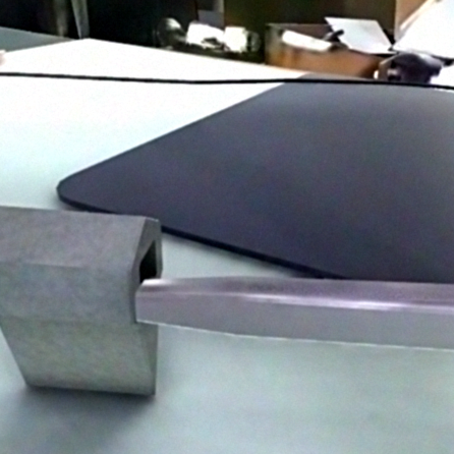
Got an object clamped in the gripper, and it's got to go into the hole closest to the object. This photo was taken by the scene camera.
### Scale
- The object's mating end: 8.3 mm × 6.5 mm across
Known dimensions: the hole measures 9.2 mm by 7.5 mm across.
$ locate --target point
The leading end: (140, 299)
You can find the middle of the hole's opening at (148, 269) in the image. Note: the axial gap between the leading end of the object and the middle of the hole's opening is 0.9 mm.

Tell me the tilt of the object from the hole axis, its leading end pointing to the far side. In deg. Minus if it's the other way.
+0.7
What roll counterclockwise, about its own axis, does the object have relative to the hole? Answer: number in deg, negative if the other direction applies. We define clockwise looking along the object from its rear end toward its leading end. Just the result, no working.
-8.8
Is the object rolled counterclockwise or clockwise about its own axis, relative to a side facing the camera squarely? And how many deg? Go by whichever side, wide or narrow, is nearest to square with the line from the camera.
counterclockwise, 26.1°
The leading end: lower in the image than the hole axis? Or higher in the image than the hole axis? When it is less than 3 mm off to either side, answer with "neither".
lower
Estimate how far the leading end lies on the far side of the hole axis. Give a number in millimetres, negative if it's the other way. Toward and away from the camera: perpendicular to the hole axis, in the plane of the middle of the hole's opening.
-6.2
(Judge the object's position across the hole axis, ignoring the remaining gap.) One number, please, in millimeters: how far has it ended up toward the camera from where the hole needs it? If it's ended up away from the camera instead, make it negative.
+6.2 mm
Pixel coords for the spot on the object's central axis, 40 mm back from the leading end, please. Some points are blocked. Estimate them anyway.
(397, 313)
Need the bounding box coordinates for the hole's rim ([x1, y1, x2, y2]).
[139, 237, 156, 304]
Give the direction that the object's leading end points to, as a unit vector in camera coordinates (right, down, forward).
[-1.00, -0.05, 0.03]
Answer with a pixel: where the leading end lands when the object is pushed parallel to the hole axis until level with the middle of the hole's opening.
(134, 299)
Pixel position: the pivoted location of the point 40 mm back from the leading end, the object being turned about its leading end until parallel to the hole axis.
(397, 320)
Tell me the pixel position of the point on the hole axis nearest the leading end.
(154, 270)
